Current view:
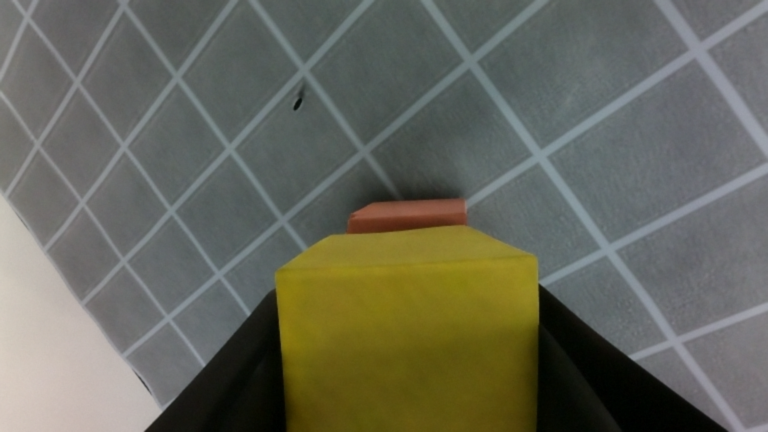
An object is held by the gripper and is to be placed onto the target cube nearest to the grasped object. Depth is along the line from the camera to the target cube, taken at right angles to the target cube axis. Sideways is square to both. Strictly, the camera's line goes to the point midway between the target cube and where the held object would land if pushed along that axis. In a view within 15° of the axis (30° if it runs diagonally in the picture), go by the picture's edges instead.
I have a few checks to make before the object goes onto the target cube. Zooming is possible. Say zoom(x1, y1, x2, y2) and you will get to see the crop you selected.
zoom(220, 82, 570, 432)
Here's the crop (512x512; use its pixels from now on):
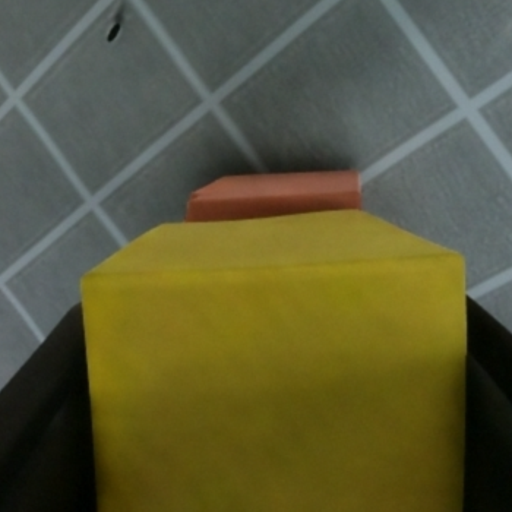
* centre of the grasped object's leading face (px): (263, 315)
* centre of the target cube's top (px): (267, 288)
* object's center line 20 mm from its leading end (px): (266, 370)
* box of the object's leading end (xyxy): [159, 209, 366, 417]
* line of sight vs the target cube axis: 26°
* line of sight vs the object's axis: 19°
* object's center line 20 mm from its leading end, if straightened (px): (231, 387)
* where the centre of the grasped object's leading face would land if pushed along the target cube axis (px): (270, 298)
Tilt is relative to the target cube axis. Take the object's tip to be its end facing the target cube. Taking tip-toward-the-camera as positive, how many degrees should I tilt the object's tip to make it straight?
12 degrees
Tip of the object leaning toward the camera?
No
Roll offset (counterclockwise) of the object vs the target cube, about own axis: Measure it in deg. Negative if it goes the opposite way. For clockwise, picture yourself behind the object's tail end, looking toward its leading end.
-2
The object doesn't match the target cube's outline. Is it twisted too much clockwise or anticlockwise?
clockwise
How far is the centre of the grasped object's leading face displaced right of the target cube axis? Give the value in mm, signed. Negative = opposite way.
1.3
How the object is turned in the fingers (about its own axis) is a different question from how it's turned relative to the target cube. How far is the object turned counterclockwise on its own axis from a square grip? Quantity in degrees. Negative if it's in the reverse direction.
-1
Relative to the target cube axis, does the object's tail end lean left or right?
right
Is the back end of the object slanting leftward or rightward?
It slants rightward.
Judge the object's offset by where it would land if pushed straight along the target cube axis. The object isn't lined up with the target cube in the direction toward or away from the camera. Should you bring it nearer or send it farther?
Nearer
